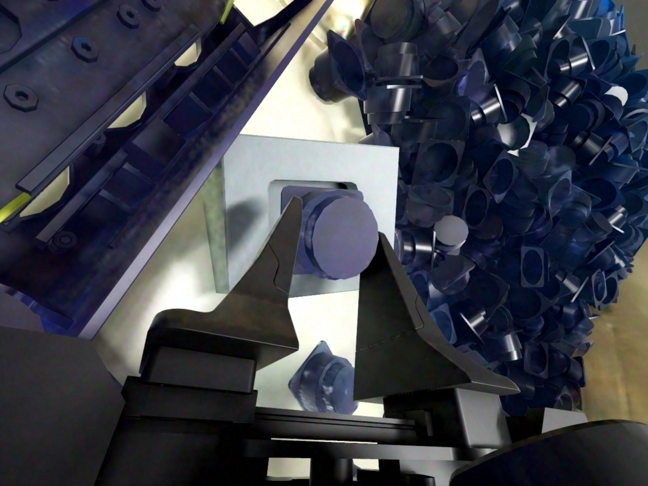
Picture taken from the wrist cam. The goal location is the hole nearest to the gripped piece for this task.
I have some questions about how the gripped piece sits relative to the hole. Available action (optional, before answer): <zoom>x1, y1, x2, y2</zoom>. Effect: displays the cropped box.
<zoom>230, 160, 430, 360</zoom>
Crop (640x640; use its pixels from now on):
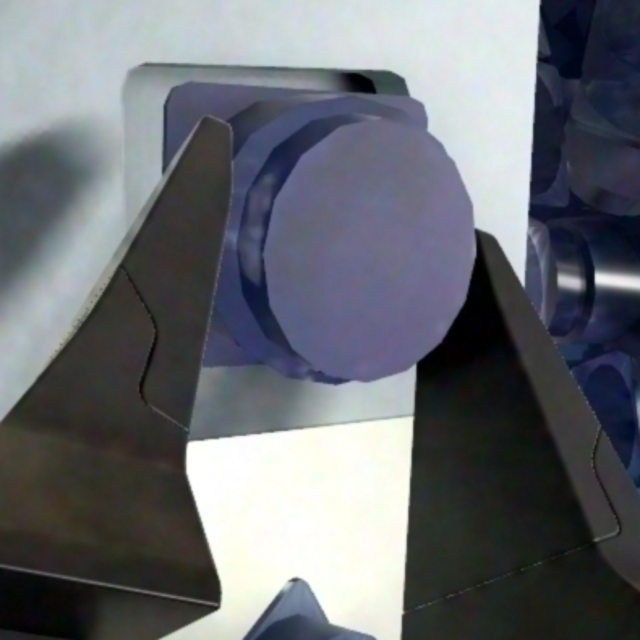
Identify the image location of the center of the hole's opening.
(272, 218)
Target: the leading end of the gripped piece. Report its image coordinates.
(294, 227)
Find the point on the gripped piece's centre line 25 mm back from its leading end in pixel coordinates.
(361, 249)
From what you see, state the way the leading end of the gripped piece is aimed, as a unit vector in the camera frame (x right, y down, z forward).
[-0.37, -0.15, 0.92]
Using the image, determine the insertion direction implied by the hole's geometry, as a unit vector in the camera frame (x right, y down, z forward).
[-0.35, -0.16, 0.92]
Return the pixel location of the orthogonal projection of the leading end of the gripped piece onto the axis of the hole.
(282, 222)
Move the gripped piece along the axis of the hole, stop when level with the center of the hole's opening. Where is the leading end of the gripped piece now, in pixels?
(283, 223)
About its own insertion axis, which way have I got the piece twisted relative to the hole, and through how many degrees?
Clockwise, through 2 degrees.
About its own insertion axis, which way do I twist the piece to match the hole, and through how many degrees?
Counterclockwise, through 2 degrees.
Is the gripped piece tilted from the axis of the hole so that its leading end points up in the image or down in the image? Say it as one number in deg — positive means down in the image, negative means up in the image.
1
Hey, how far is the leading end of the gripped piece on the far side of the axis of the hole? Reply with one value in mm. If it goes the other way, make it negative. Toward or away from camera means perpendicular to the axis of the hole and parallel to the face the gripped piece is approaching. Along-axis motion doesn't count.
2.1
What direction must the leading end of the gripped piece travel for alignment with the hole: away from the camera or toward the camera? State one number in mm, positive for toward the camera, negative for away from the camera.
2.1
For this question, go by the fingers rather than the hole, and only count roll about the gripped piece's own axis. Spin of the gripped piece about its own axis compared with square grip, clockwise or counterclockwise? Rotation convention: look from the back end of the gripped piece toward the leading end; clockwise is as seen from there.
Counterclockwise
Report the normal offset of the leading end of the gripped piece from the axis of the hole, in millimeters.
2.2 mm
